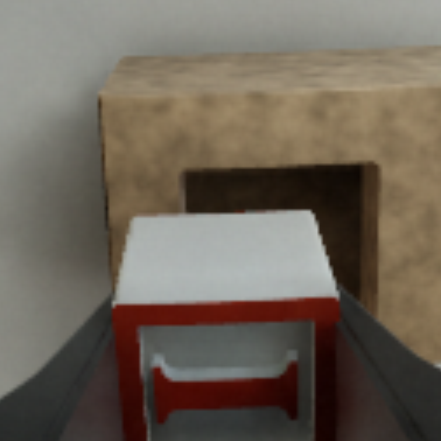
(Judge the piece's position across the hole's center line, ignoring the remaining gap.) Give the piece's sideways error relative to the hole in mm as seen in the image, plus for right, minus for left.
-10.3 mm
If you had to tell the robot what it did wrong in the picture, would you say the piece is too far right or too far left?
I'd say it's too far left.
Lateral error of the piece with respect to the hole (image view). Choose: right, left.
Left
